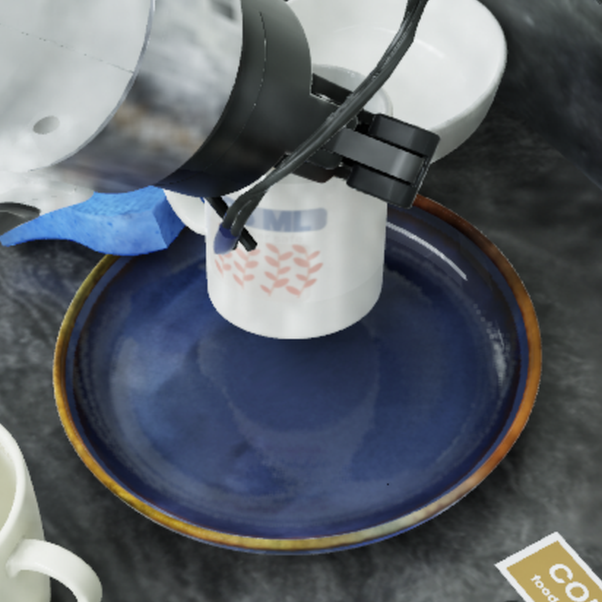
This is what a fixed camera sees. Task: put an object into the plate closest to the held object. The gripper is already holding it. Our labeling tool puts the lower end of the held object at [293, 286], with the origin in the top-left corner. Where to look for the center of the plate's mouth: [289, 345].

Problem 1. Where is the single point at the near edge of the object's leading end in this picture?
[298, 340]

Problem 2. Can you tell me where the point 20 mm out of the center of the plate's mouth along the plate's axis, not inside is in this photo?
[287, 317]

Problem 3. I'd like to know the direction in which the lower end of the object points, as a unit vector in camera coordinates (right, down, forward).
[0.12, 0.70, 0.70]

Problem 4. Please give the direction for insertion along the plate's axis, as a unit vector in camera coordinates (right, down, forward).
[0.19, 0.56, 0.80]

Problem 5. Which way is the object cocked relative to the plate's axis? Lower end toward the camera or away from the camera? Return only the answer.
Toward

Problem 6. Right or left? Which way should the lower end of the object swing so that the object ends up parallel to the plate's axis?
Right

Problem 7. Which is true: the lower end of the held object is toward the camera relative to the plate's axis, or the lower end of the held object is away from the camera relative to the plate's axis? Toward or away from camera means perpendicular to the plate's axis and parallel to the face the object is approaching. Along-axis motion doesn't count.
Away
